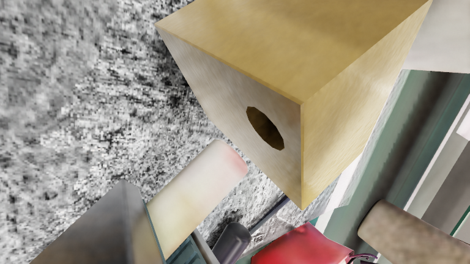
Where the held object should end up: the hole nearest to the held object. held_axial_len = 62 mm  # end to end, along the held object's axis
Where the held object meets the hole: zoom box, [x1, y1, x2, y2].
[120, 64, 320, 264]
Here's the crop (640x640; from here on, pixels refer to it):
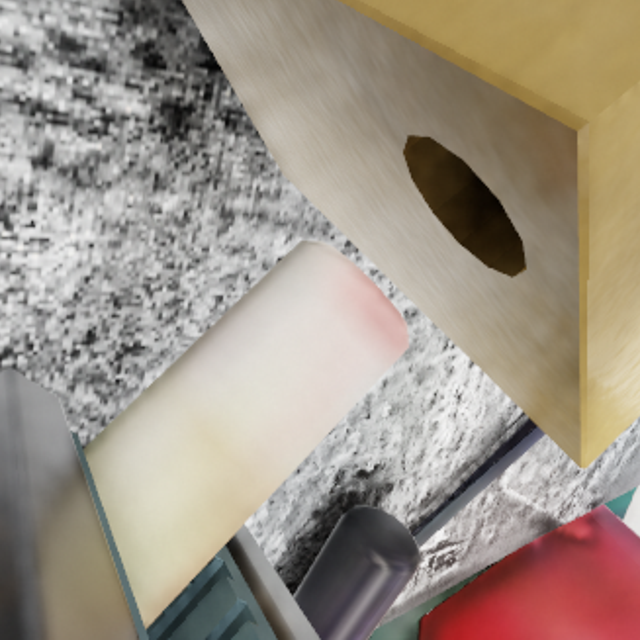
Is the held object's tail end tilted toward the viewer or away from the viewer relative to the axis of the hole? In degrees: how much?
Toward, 1°
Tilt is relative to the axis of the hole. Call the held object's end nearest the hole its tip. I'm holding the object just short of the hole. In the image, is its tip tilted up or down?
Up
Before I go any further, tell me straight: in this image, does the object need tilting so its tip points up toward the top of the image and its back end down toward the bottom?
No
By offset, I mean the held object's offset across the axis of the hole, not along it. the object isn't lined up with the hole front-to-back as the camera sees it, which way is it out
back, away from the camera
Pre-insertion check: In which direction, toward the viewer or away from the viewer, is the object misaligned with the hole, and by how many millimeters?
Away from the viewer, 2.2 mm
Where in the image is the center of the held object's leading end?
(363, 285)
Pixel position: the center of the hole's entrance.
(461, 207)
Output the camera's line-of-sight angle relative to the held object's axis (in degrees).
82°
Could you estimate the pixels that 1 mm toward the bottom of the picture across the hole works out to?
11.8
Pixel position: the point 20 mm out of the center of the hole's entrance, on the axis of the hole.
(271, 361)
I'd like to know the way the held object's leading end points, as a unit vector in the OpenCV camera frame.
[0.70, -0.68, 0.23]
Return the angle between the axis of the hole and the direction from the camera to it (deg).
71°
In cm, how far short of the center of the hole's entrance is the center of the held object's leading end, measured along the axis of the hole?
1.04 cm
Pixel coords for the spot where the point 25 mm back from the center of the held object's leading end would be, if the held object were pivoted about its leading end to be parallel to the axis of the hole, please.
(109, 490)
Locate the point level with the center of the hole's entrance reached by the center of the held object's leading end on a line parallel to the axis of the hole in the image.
(454, 211)
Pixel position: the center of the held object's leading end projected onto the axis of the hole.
(366, 283)
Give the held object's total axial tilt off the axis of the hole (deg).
6°
